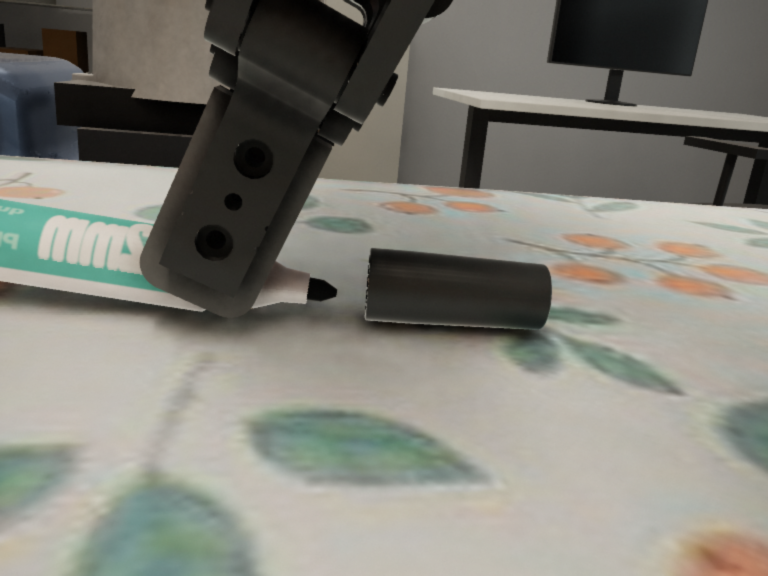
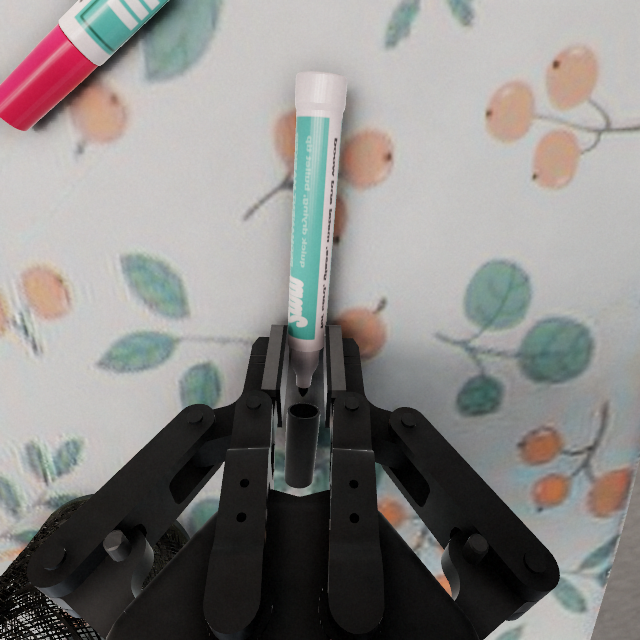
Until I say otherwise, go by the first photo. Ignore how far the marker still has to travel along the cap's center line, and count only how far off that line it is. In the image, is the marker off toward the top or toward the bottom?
Bottom

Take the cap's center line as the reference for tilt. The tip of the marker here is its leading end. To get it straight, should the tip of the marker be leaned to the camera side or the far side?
Lean it 2° to the camera side.

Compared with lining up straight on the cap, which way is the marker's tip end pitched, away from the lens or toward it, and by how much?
Away from the lens, 2°

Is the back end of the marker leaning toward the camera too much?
Yes

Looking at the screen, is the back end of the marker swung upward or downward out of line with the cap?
upward
